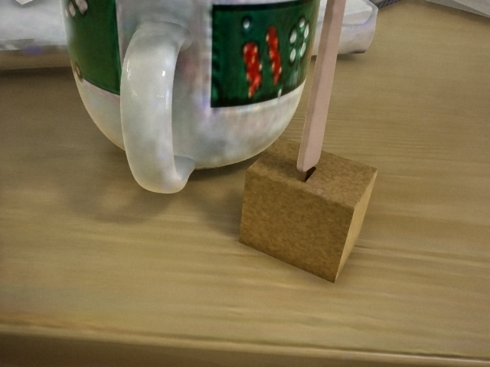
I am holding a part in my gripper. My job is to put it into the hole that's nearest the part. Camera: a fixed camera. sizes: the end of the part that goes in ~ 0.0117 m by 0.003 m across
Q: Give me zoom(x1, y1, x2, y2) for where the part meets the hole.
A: zoom(250, 70, 390, 210)
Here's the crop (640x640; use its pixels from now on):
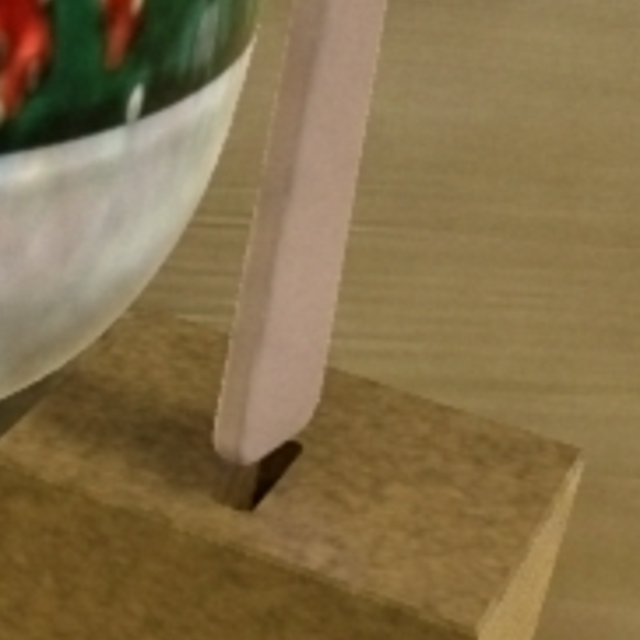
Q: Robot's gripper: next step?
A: Twist the part 12 degrees counterclockwise, as seen from its upper end. Then slide it straight in.
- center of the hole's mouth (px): [258, 471]
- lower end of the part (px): [262, 444]
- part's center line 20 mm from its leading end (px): [301, 220]
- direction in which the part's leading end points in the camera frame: [-0.07, 0.81, 0.58]
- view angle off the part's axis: 58 degrees
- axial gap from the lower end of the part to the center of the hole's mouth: 2.7 mm
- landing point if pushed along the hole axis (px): [257, 471]
